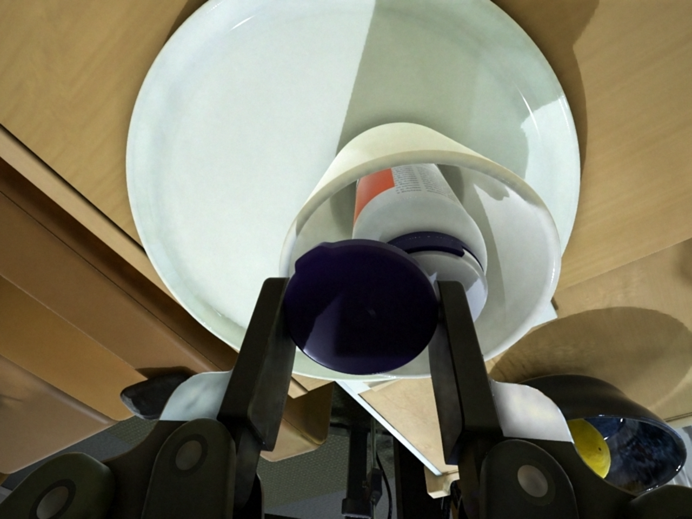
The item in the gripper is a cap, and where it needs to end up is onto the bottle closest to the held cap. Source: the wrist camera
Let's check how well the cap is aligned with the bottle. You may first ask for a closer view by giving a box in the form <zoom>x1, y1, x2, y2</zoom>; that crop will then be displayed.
<zoom>140, 30, 550, 440</zoom>
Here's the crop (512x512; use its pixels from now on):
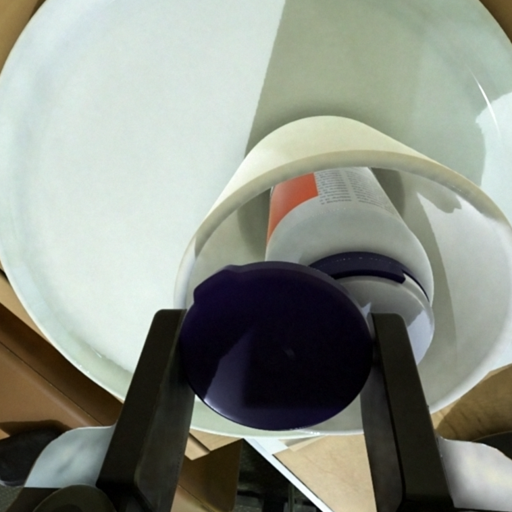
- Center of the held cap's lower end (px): (272, 345)
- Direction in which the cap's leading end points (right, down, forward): [0.08, -0.43, 0.90]
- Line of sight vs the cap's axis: 34 deg

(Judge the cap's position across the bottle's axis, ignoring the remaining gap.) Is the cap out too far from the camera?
No

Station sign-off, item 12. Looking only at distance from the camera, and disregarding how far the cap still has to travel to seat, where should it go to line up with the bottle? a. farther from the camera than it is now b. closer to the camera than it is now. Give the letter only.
a
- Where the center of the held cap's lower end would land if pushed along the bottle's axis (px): (274, 308)
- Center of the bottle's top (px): (356, 342)

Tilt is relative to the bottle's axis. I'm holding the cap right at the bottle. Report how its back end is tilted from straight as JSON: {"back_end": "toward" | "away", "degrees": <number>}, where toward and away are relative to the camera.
{"back_end": "toward", "degrees": 7}

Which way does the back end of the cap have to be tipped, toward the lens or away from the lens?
Away from the lens
